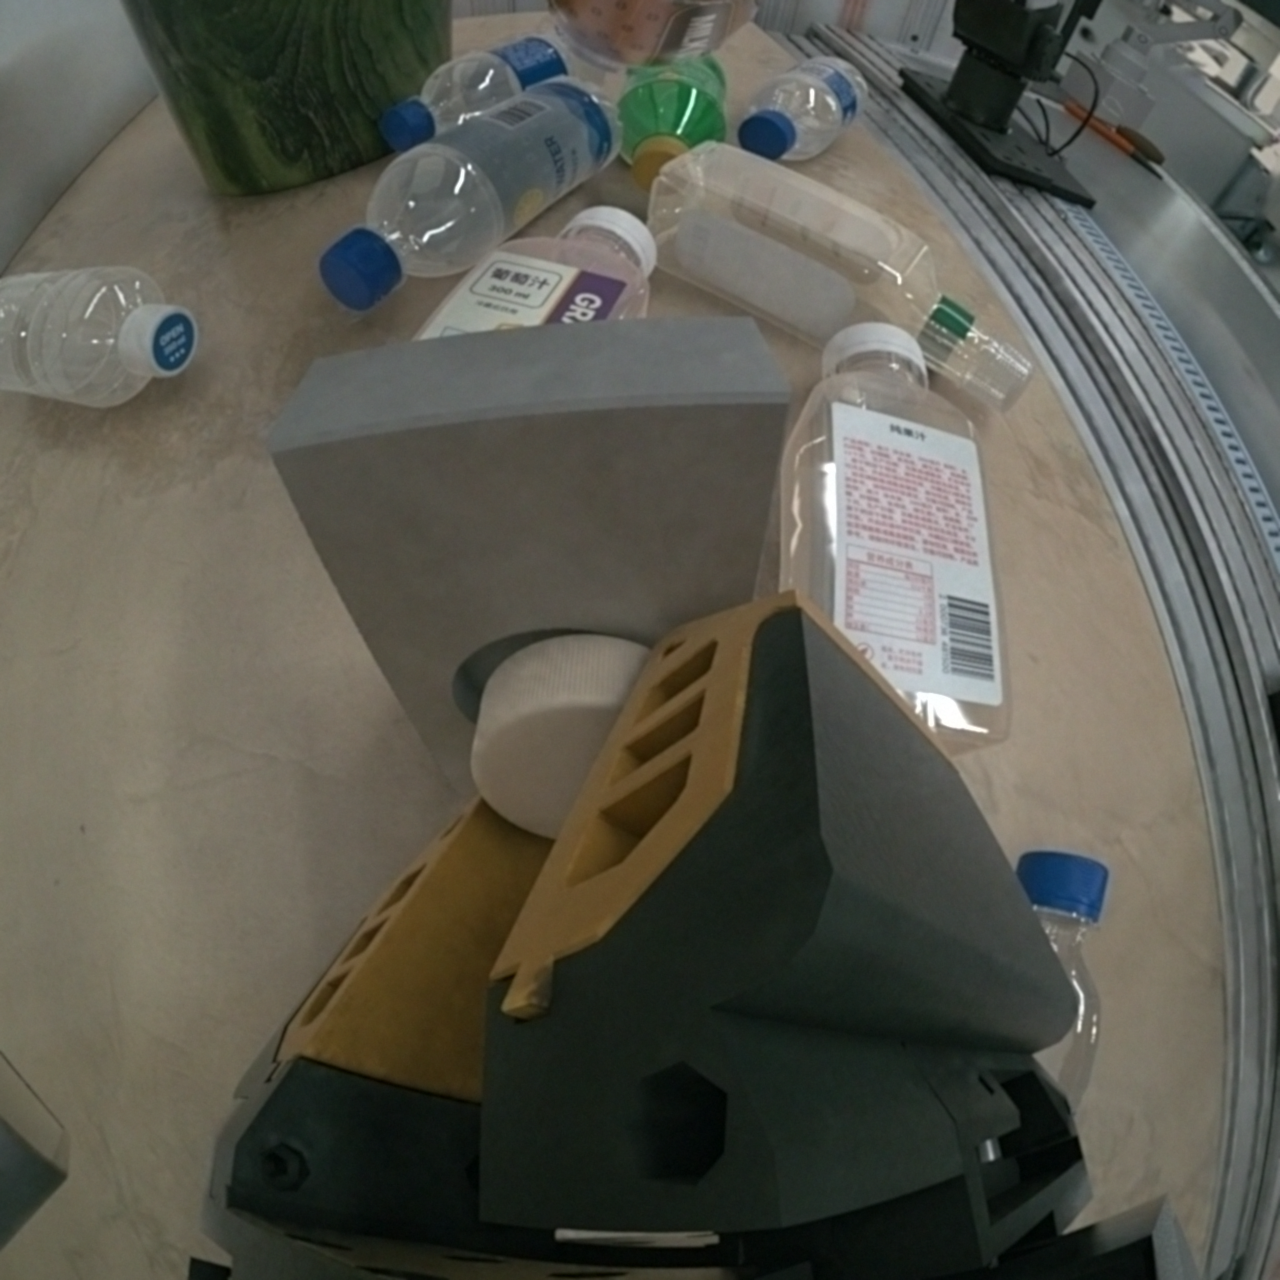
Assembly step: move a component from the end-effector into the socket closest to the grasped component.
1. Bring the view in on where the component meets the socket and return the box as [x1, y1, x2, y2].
[380, 430, 920, 970]
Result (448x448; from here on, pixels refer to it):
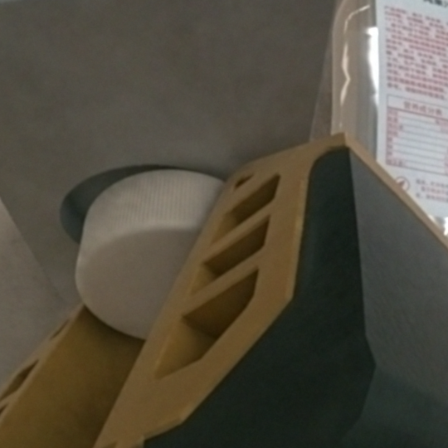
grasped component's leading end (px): x=174, y=239
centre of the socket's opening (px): x=149, y=220
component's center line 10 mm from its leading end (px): x=172, y=278
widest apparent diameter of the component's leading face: 180 px
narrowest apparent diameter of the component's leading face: 124 px
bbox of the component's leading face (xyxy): [85, 169, 264, 294]
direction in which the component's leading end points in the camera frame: [-0.01, -0.63, 0.77]
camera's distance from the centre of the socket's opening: 10.6 cm
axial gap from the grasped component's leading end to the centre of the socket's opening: 4.4 mm
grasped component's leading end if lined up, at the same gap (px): x=149, y=239
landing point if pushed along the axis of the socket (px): x=173, y=220
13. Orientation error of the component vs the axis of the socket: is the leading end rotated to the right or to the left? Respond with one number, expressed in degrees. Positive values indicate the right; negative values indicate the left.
4.9
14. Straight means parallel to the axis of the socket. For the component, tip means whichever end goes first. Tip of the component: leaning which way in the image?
Right
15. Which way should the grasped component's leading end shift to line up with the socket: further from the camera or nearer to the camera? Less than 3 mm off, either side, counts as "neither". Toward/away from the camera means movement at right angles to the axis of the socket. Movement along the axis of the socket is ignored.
neither
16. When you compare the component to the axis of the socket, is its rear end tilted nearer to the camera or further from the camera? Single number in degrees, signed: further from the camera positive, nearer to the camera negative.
-13.4
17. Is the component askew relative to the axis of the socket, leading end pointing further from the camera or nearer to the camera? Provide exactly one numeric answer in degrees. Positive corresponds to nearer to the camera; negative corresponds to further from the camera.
-13.4
